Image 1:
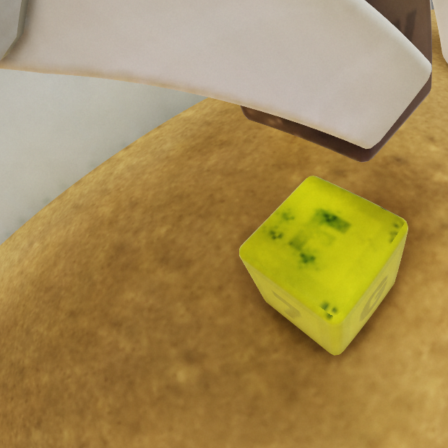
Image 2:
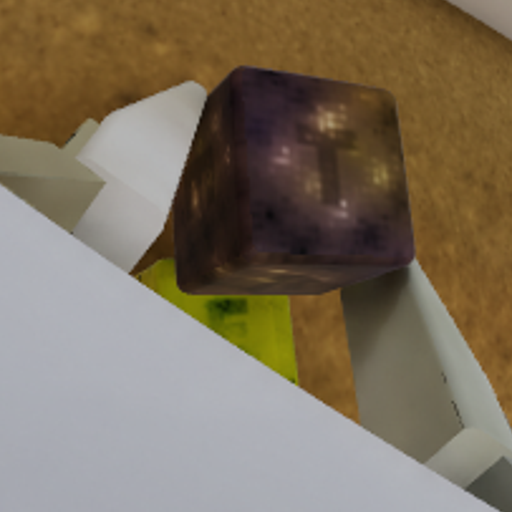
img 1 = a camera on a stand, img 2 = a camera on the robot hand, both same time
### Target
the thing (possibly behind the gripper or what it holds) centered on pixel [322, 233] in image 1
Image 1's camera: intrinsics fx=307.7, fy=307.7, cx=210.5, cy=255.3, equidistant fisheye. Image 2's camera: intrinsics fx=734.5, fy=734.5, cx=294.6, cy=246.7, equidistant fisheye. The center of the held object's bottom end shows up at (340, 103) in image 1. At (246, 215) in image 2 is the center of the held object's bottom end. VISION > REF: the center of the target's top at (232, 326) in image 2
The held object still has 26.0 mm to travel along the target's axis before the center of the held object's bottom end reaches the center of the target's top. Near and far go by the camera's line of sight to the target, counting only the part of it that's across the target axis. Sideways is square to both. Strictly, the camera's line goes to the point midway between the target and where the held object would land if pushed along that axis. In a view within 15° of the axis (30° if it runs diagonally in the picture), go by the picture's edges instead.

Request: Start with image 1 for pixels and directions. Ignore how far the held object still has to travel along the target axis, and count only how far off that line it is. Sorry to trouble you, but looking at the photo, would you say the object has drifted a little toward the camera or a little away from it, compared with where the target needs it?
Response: away
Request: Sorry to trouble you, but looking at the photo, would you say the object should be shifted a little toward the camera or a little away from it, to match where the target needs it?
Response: toward
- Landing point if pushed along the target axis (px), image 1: (348, 176)
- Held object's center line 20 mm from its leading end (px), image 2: (288, 189)
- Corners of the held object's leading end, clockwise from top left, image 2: (167, 133), (309, 147), (322, 295), (173, 295)
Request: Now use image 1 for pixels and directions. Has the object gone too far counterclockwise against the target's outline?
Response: No
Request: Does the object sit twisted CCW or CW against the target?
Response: It sits twisted 2° CW.
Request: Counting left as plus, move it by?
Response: 9.1 mm
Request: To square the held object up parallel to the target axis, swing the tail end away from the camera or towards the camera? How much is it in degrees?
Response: 0 degrees
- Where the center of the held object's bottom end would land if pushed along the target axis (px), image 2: (203, 242)
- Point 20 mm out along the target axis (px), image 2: (267, 315)
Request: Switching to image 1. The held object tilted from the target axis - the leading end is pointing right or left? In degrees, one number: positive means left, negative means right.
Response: 0
